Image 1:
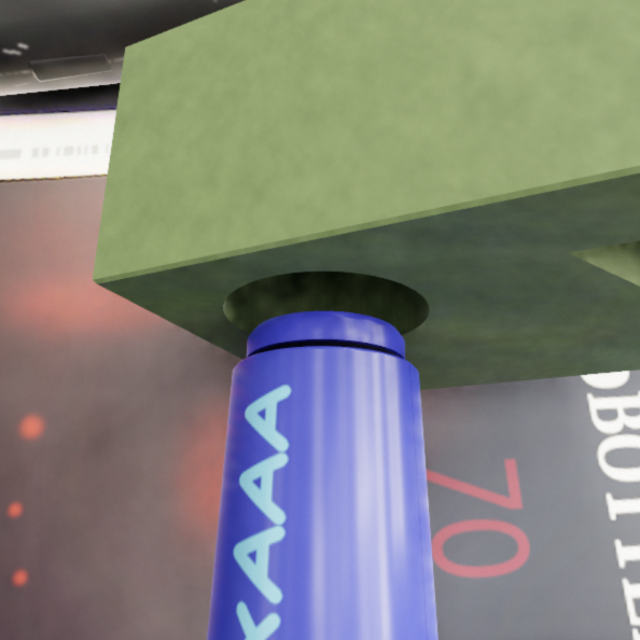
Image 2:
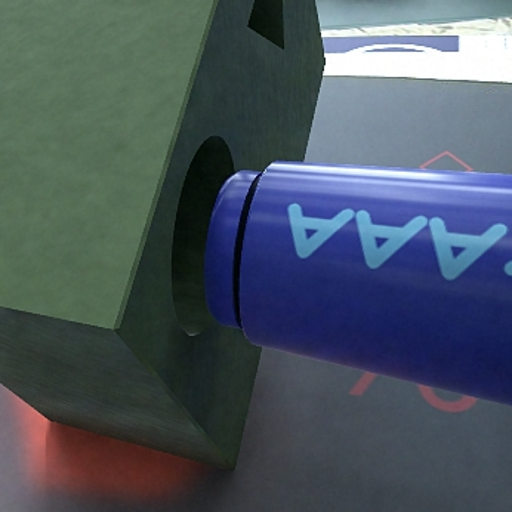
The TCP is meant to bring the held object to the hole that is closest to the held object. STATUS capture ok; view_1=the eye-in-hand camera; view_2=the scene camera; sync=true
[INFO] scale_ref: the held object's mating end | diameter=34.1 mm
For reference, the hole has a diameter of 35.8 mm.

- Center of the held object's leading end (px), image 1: x=326, y=331
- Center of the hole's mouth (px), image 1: x=326, y=314
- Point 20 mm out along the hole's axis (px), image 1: x=324, y=427
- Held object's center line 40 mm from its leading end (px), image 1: x=323, y=570
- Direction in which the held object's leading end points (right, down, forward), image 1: [0.01, -0.95, 0.31]
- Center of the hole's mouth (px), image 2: x=207, y=235
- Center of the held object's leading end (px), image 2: x=221, y=245
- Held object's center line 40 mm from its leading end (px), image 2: x=473, y=282
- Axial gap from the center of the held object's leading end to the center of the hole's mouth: 2 mm
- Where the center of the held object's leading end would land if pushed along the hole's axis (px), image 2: x=208, y=243
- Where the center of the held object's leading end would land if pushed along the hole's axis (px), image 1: x=326, y=318

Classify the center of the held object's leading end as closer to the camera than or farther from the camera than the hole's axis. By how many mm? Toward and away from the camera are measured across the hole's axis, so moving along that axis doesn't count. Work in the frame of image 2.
Farther, 1 mm

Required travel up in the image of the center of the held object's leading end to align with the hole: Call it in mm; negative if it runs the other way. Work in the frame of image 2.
1

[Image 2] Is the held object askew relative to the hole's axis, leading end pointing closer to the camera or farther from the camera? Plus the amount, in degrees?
0°
